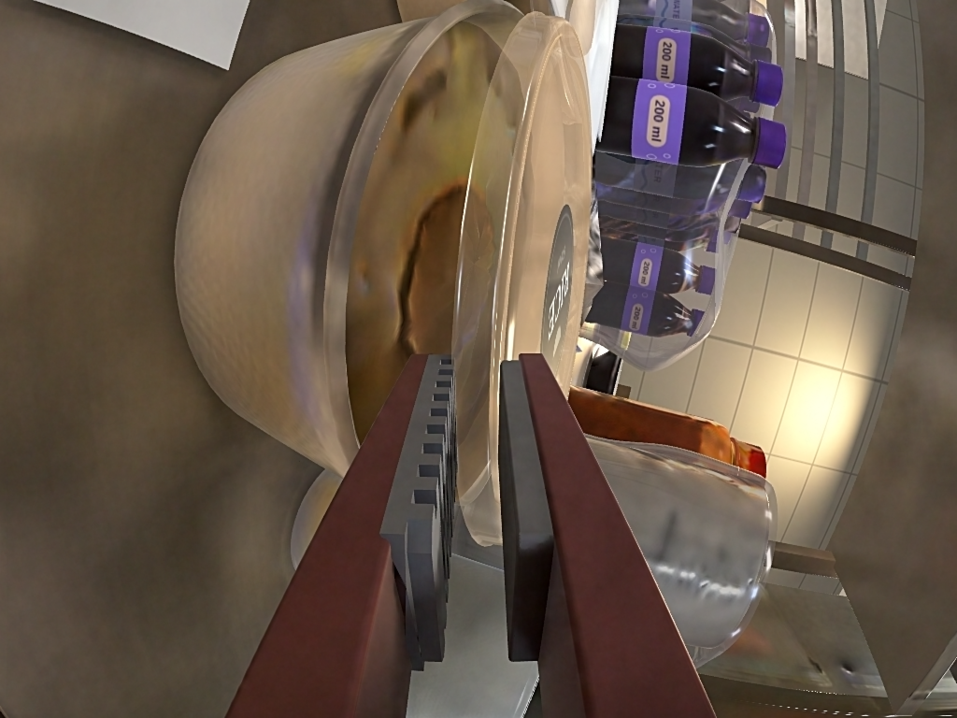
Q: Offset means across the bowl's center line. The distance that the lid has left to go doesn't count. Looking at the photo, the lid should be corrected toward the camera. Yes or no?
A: Yes
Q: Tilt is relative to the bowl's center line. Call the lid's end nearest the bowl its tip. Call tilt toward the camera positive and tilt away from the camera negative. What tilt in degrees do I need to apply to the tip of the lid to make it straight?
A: -4°
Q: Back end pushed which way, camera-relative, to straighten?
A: Toward the camera.
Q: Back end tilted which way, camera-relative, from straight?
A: Away from the camera.
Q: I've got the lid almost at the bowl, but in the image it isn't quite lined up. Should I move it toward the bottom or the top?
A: top
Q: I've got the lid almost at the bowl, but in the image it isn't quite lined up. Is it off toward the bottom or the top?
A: bottom
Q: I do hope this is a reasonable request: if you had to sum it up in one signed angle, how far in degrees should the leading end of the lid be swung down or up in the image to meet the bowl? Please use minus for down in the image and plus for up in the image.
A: +5°
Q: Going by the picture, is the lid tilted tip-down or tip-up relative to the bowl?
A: tip-down
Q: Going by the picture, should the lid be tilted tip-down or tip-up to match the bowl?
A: tip-up
